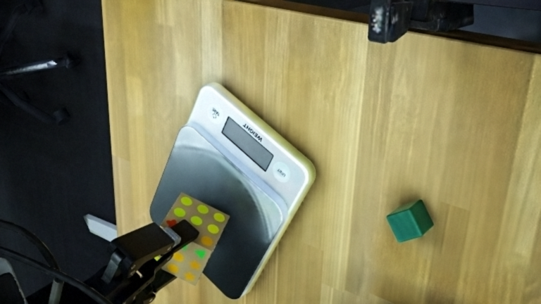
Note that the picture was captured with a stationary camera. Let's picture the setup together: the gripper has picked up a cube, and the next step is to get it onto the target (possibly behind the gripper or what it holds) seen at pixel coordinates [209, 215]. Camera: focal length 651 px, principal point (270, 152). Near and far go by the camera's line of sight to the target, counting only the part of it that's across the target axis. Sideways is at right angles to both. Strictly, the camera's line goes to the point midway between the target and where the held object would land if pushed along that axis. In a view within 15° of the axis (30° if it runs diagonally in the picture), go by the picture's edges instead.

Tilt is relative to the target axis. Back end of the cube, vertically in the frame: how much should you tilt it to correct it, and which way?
22°, up
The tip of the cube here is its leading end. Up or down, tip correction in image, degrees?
Down 22°
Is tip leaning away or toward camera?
away
